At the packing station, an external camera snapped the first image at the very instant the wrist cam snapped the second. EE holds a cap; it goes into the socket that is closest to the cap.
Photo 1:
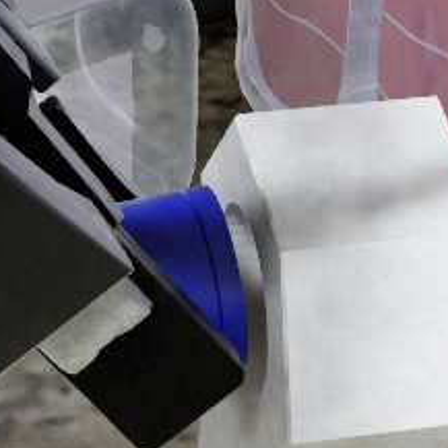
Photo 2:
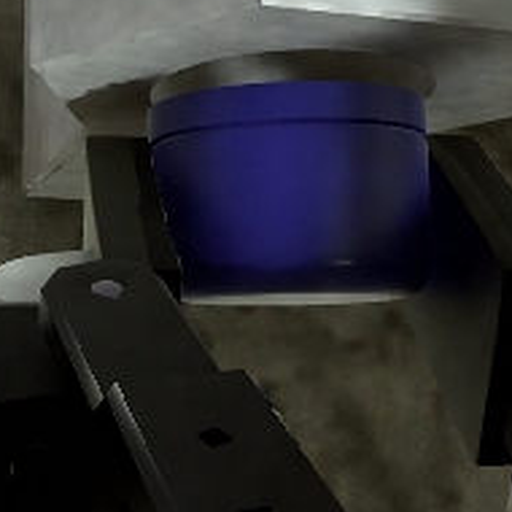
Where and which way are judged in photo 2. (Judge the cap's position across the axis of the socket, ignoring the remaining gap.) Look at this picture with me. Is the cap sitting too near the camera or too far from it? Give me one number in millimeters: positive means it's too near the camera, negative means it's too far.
+4.3 mm
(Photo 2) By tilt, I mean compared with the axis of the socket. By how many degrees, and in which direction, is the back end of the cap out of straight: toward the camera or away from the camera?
5°, away from the camera
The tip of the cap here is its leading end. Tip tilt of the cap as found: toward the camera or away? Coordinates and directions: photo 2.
As found, the tip is tilted 5° toward the camera.
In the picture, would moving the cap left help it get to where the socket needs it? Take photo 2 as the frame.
No
